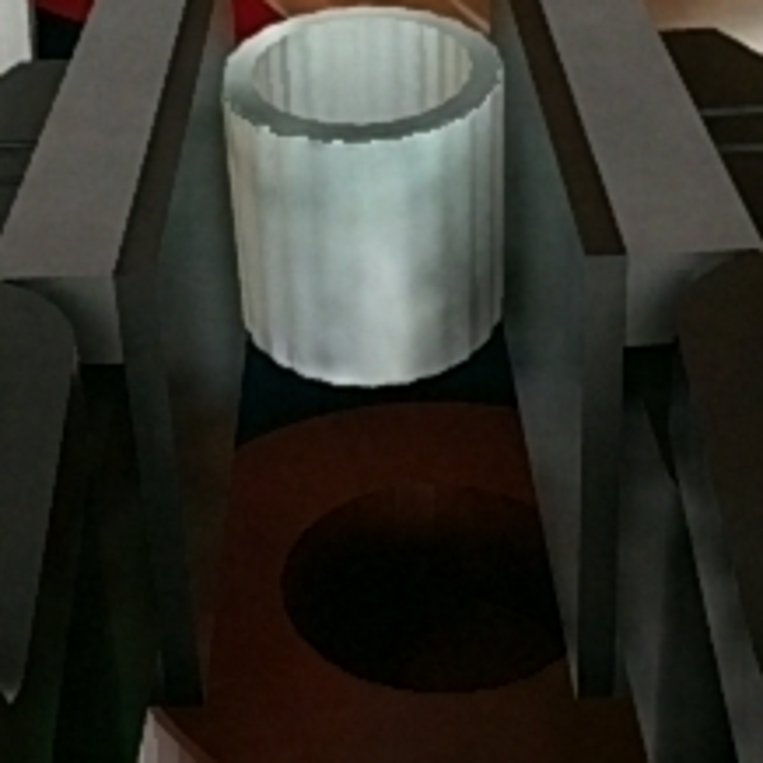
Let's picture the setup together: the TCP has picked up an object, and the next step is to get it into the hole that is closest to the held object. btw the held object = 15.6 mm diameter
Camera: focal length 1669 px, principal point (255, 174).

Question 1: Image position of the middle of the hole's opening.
(437, 579)
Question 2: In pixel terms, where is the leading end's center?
(371, 309)
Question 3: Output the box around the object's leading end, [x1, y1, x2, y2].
[241, 235, 503, 394]
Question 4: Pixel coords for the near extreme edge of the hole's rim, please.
(442, 694)
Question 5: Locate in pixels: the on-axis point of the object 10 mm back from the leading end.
(365, 168)
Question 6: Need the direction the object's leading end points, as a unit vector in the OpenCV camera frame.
[0.07, 0.84, 0.53]
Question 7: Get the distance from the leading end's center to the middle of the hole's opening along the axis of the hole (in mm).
19.1 mm
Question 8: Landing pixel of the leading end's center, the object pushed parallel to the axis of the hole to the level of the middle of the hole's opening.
(379, 561)
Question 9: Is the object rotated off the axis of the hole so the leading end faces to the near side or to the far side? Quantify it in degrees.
far side, 6 degrees
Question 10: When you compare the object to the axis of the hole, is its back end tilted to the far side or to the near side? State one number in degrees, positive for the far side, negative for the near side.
-6
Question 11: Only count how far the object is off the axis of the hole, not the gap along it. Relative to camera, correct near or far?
Near
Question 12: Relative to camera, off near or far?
Far
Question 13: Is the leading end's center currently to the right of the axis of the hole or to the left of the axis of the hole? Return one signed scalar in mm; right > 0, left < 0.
-3.7
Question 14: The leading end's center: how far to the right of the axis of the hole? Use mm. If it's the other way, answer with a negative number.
-3.7
